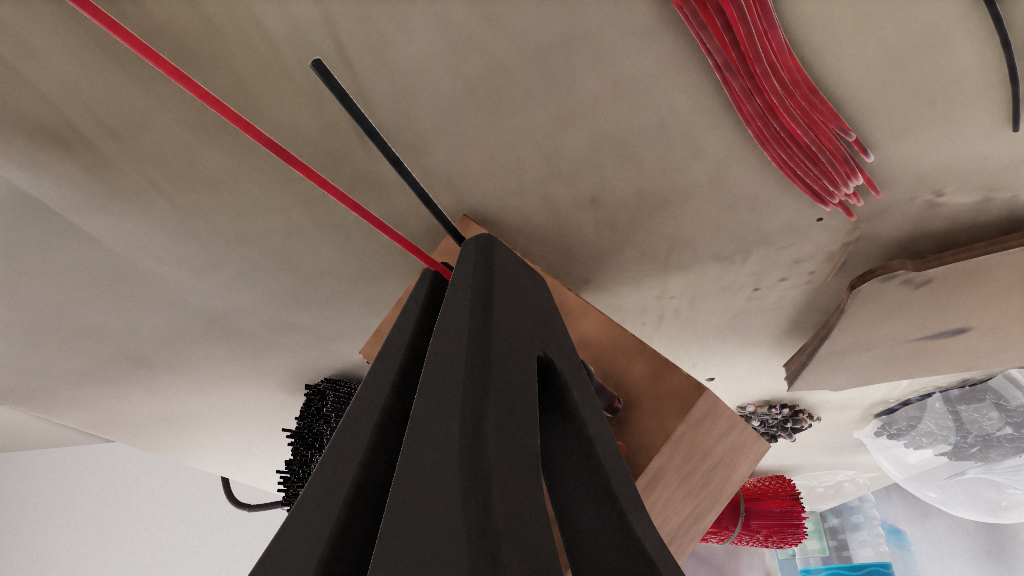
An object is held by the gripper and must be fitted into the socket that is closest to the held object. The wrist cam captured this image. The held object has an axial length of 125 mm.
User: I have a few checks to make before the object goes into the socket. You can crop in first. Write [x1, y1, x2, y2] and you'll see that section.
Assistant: [460, 300, 670, 510]
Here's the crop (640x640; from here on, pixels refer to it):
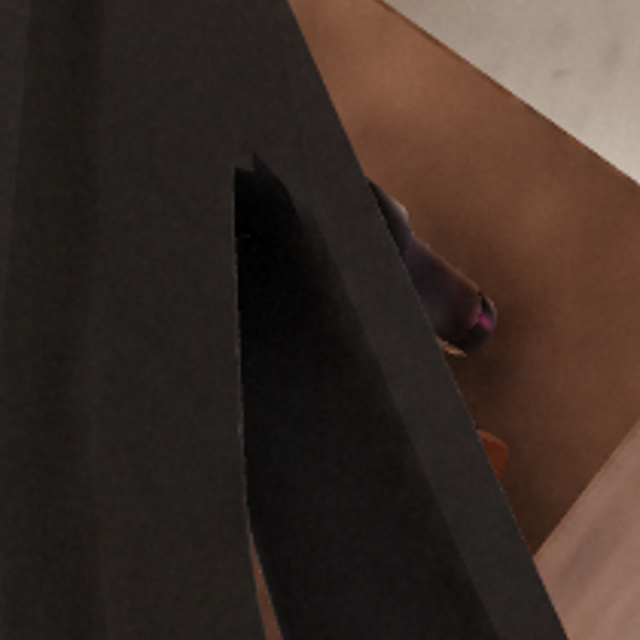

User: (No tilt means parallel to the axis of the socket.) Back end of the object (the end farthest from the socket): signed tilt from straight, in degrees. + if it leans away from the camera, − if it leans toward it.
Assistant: 10°

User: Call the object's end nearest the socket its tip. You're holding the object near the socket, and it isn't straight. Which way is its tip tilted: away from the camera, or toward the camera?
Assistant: toward

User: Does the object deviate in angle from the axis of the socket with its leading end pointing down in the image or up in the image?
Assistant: Down

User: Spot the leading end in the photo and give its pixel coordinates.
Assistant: (472, 327)

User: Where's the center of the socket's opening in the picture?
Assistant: (448, 476)

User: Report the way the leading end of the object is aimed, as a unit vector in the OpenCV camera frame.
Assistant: [0.57, 0.50, 0.65]

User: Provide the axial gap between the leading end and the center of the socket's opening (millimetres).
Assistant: 1

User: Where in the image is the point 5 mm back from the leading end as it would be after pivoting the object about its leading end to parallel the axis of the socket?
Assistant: (436, 307)

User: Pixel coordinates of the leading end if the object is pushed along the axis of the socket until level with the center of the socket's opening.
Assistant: (482, 333)
